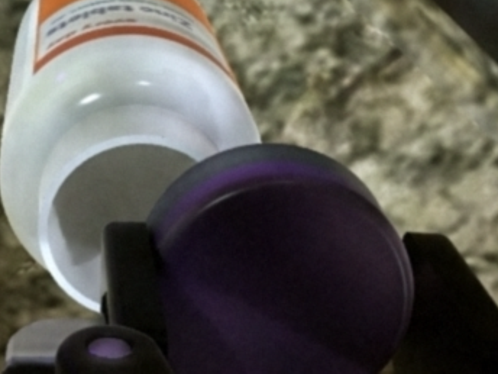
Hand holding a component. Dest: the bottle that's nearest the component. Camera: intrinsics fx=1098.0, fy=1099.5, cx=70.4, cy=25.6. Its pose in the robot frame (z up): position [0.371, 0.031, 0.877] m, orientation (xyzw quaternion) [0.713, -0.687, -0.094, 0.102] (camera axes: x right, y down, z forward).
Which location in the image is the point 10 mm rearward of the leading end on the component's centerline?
[274, 292]
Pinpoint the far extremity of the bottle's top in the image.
[163, 317]
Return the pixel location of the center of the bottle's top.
[139, 229]
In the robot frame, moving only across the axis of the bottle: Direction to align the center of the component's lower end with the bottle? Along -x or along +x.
-x
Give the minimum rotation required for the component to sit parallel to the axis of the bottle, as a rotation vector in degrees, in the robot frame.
[0, -1, 0]
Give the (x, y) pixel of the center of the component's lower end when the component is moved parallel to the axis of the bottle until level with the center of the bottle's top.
[248, 221]
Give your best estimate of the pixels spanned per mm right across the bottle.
6.0
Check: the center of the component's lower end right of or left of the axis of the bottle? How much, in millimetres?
18 mm right
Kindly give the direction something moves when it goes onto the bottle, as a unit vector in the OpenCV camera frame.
[-0.01, -0.27, 0.96]
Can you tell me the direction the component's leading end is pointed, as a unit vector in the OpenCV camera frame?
[0.00, -0.26, 0.97]
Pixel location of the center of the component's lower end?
[263, 260]
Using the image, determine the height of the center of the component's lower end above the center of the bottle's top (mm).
14
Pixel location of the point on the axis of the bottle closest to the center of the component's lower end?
[145, 269]
